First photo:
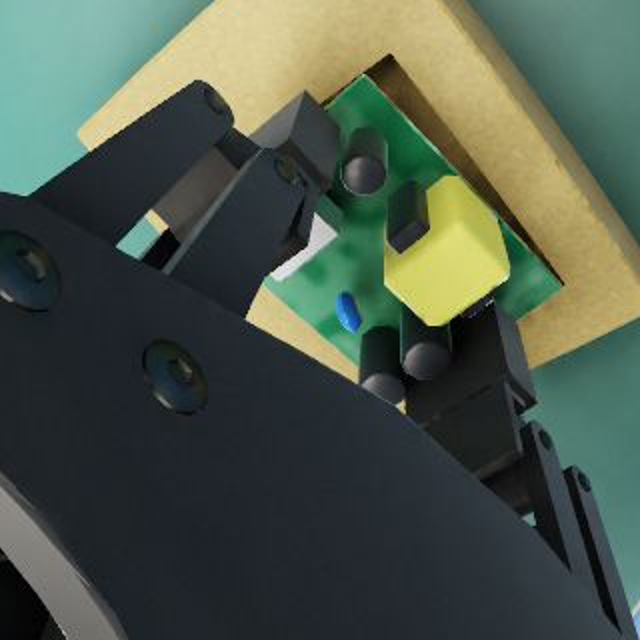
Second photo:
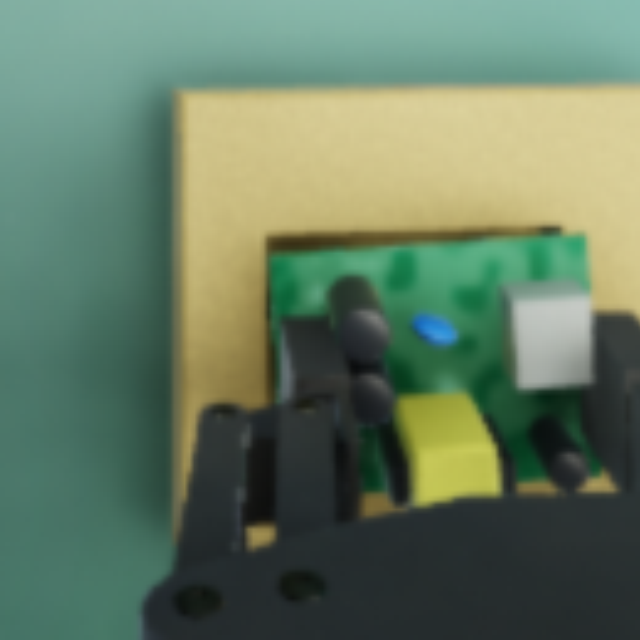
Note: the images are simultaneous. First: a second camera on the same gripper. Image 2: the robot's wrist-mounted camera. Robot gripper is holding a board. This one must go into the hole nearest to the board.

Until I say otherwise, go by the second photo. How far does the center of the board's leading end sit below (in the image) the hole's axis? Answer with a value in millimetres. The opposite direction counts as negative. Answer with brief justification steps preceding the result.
Leading end at (434, 363), hole at (420, 353)
Gap along the axis ≈ 7.5 mm
Pushed straight in, it lands at (419, 350)
Its miss has a component of 3.5 px toward the top of the picture
Scale that way ≈ 6.86 px/mm
Offset = 3.5 / 6.86 = 0.5 mm
So: -0.5
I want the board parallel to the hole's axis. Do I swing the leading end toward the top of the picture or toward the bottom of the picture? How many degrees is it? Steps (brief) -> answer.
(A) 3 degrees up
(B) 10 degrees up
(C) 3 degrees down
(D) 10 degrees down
Leading end at (434, 363)
10 mm back along its center line: (448, 394)
If it were straight, that would be at (455, 381)
The difference has a component of 13.1 px toward the bottom of the picture
At about 7.54 px/mm, that's 13.1 / 7.54 = 1.7 mm
Its back end leans asin(1.7 / 10) = 10° that way, so its leading end points toward the top of the picture
So: D
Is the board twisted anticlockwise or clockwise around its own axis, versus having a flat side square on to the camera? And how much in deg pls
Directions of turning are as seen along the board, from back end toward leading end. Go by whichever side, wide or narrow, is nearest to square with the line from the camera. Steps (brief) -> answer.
Across its leading end, its midline runs from (275, 374) to (592, 351)
Square to the camera, that would run from (289, 432) to (577, 294)
So it's rolled about 21° clockwise
So: 21 degrees clockwise
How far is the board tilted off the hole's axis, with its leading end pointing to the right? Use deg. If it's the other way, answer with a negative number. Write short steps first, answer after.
Leading end at (434, 363)
10 mm back along its center line: (448, 394)
If it were straight, that would be at (455, 381)
The difference has a component of 6.7 px to the left
At about 6.79 px/mm, that's 6.7 / 6.79 = 1.0 mm
Its back end leans asin(1.0 / 10) = 6° that way, so its leading end points to the right
So: 6
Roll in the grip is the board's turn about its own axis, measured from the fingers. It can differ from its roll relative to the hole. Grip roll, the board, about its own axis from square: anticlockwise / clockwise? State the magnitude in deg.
3 degrees anticlockwise
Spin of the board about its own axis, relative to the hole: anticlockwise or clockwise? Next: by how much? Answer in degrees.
4 degrees anticlockwise
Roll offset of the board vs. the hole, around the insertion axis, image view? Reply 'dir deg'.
ccw 4
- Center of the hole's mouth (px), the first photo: (394, 229)
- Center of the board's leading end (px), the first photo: (383, 254)
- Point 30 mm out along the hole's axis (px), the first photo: (351, 339)
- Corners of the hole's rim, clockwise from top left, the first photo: (226, 173), (390, 52), (566, 285), (397, 368)
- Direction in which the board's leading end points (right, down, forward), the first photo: [0.03, -0.41, 0.91]
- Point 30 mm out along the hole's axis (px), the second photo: (486, 411)
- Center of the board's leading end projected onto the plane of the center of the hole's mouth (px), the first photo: (393, 231)
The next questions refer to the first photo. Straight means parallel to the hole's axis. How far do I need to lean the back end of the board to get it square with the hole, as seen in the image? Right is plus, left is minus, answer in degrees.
-10°
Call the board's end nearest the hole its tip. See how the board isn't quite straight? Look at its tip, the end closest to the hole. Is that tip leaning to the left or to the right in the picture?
Left
